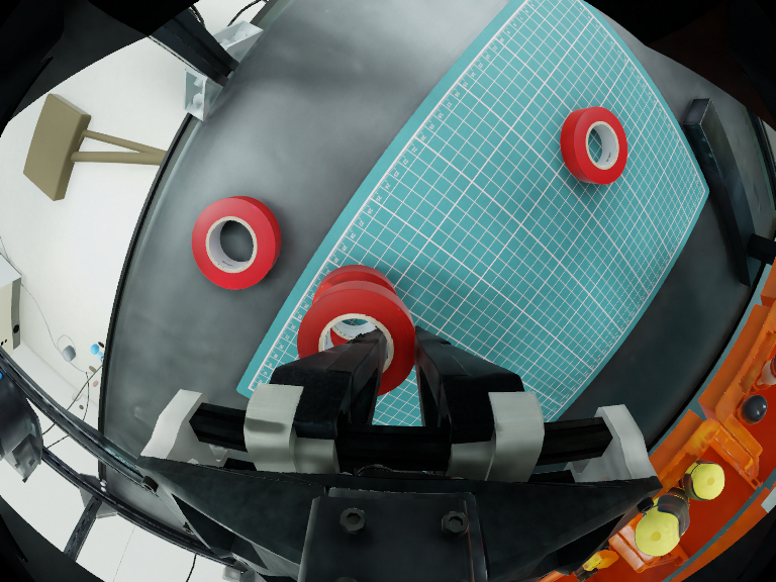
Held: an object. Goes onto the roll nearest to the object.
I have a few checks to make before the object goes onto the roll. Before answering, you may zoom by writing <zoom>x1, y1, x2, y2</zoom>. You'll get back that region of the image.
<zoom>250, 200, 470, 420</zoom>
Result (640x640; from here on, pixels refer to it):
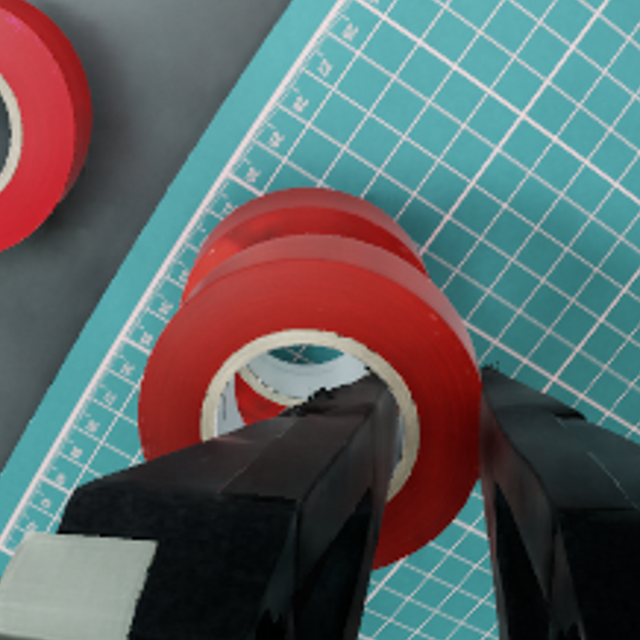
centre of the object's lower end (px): [319, 390]
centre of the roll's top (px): [308, 337]
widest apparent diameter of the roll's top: 265 px
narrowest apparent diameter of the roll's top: 241 px
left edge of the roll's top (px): [174, 343]
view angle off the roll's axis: 24.9 degrees
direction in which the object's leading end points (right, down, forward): [0.00, -0.26, 0.97]
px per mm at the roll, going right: 4.4
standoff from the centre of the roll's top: 37.7 mm
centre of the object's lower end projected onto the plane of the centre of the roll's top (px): [315, 311]
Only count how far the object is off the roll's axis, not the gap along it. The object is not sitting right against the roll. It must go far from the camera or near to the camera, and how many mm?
Far from the camera, by 6.5 mm.
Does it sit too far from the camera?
No.
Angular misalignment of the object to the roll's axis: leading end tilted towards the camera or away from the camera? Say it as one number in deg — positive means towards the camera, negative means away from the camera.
-5.6
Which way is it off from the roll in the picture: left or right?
Right
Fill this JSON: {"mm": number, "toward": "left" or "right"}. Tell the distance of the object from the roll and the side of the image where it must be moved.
{"mm": 1.7, "toward": "left"}
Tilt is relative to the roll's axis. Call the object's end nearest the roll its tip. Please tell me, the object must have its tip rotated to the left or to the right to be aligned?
To the left.
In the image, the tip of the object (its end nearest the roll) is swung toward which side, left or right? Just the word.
right
